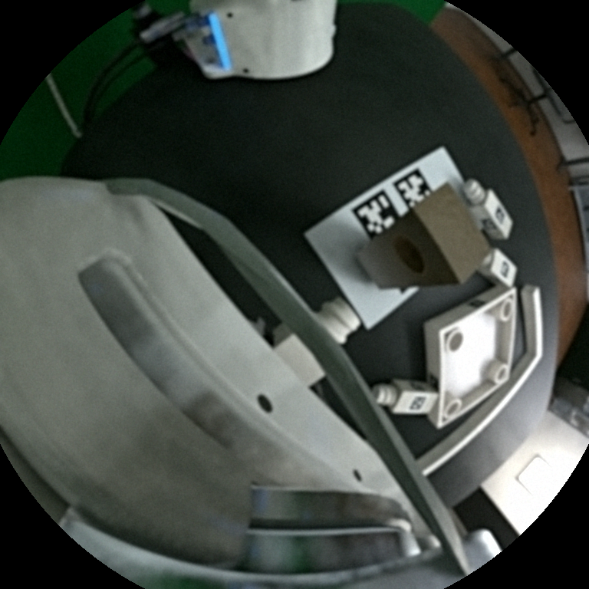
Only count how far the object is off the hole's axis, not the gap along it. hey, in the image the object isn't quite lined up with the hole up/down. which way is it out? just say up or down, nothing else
down
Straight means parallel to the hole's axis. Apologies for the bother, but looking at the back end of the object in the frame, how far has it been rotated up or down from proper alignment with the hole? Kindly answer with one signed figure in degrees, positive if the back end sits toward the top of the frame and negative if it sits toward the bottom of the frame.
-3°
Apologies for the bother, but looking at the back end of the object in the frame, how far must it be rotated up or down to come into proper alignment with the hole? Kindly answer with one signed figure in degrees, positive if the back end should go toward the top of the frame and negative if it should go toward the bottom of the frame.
+3°
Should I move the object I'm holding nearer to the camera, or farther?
I should move it nearer.
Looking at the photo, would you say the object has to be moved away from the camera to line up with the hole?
No
